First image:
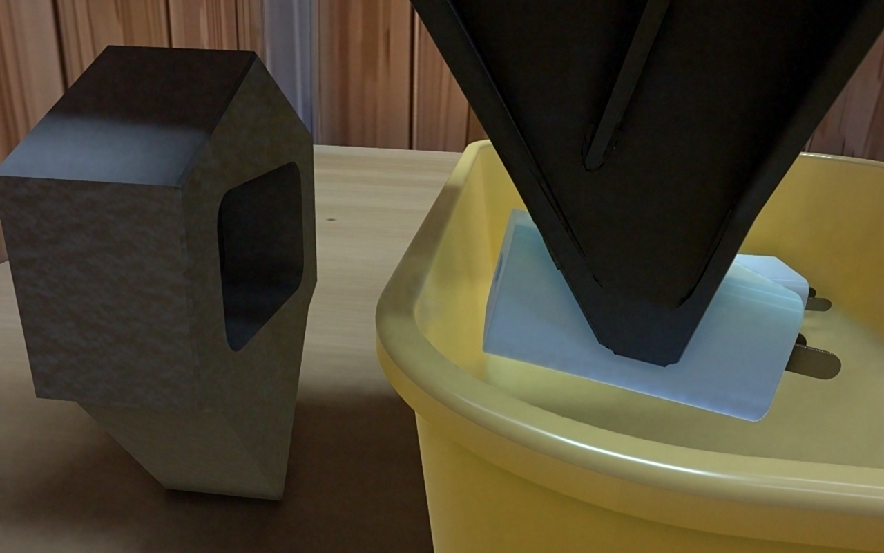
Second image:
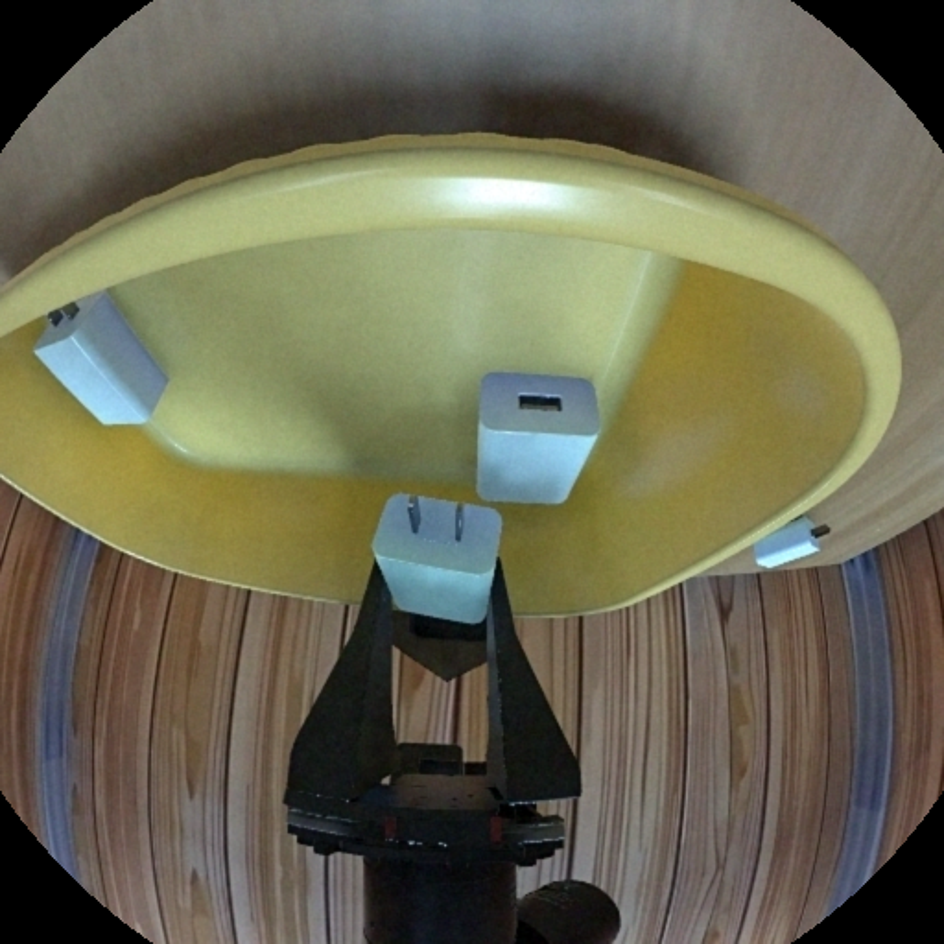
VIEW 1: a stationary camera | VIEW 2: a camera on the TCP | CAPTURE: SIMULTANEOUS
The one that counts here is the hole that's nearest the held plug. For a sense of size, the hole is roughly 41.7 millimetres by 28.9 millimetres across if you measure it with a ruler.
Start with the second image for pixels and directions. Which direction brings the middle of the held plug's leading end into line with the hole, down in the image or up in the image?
down

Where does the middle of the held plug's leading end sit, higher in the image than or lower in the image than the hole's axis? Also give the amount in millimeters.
higher, 2.3 mm

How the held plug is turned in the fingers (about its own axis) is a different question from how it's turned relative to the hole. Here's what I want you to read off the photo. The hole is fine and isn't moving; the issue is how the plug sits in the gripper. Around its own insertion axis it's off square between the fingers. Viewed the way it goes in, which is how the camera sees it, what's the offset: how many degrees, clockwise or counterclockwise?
10 degrees clockwise

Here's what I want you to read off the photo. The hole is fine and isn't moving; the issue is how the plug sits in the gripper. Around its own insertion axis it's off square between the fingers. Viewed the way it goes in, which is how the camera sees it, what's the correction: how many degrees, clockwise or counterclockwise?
10 degrees counterclockwise

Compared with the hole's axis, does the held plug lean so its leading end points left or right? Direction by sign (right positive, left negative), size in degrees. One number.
-1

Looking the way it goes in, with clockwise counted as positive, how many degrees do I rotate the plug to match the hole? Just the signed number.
-7

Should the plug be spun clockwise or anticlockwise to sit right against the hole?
anticlockwise

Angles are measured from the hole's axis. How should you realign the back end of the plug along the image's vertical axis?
Tilt it down

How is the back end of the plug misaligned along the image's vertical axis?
Tilted up

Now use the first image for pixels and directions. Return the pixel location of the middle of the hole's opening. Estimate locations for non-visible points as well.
(268, 247)

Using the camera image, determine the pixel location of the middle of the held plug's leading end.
(498, 272)

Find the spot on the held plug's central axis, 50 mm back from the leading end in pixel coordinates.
(756, 337)

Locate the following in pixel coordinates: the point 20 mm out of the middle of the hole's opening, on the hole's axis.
(369, 254)

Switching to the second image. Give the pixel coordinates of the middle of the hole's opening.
(451, 611)

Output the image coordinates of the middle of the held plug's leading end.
(443, 590)

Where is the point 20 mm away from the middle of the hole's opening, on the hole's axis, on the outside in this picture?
(449, 605)

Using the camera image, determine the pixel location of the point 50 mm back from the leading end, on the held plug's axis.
(437, 527)

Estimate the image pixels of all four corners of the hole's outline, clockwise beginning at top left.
(412, 581), (493, 586), (491, 641), (407, 636)

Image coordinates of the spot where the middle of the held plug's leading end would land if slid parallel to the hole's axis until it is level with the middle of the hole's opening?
(449, 607)

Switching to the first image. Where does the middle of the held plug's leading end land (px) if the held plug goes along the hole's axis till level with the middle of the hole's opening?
(271, 256)

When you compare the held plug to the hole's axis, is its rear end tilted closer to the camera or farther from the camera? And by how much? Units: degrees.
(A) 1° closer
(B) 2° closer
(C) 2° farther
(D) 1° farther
C

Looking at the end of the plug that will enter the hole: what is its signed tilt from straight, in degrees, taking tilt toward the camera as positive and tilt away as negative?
2°

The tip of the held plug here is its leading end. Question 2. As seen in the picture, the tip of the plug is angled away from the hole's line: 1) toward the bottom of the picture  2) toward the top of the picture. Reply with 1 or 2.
2

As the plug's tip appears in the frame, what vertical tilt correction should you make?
Tip tilted down

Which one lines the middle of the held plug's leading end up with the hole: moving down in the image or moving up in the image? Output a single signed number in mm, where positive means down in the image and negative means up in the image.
-1.8

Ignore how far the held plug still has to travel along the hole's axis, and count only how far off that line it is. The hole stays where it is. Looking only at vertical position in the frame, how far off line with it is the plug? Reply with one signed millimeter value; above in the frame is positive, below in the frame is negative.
-1.8 mm
